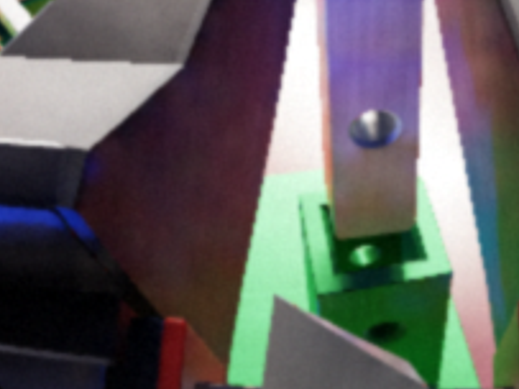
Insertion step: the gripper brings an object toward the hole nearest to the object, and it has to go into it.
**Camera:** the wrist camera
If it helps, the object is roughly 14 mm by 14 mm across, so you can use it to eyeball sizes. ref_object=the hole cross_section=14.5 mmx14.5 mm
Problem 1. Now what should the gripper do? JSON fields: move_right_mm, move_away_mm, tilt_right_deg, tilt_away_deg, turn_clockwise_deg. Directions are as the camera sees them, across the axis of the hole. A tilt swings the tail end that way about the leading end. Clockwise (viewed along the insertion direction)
{"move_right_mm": 0.6, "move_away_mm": 0.2, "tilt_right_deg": 0, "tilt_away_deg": -4, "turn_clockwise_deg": -2}
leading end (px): (368, 210)
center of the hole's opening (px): (372, 232)
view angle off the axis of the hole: 36°
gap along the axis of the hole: 7.0 mm
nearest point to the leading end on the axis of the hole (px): (372, 210)
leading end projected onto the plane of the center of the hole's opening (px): (369, 233)
